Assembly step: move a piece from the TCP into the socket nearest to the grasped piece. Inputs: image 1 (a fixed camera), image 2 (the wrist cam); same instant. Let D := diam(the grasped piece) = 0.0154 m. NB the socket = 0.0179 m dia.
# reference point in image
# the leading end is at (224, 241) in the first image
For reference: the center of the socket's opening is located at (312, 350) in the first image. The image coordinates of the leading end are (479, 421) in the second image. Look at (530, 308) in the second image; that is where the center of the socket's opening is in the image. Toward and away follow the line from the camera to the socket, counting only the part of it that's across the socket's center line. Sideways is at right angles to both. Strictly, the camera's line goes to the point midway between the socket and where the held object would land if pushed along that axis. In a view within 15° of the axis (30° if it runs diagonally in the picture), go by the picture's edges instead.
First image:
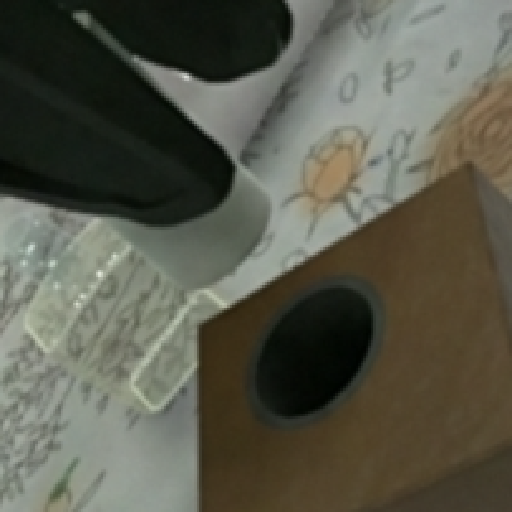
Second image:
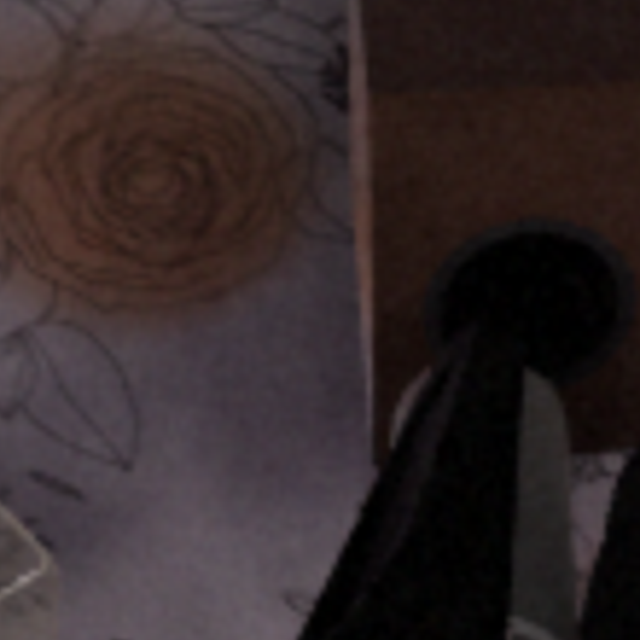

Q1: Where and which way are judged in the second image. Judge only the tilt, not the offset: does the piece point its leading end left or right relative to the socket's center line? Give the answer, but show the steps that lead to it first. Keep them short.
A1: Leading end at (479, 421)
10 mm back along its center line: (479, 500)
If it were straight, that would be at (492, 500)
The difference has a component of 12.5 px left
At about 11.85 px/mm, that's 12.5 / 11.85 = 1.1 mm
Its tail end leans asin(1.1 / 10) = 6° that way, so its leading end points right
Answer: Right

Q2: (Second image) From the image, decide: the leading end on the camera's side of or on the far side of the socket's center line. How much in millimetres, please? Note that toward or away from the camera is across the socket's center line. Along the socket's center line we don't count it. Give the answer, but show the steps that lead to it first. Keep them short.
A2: The second image: leading end at (479, 421), socket at (530, 308)
The first image: leading end at (224, 241), socket at (312, 350)
Let g be the gap along the axis, d the offset away from the second image's camera, and s the offset to the right in the second image
s ≈ -6.6 mm
In the second image it looks 8.6 mm out along the axis: 0.61 g + 0.79 d + 0.02 s = 8.6
In the first image it looks -3.9 mm across the axis (down is positive): 0.91 d + 0.41 s = -3.9
Solving: g = 16.0 mm, d = -1.3 mm
Answer: Camera's side, 1.3 mm
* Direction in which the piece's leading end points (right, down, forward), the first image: [0.67, 0.59, 0.45]
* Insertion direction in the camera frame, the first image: [0.69, 0.50, 0.52]
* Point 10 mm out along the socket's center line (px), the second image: (544, 375)
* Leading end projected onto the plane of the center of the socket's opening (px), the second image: (461, 312)
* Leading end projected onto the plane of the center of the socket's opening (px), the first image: (309, 308)
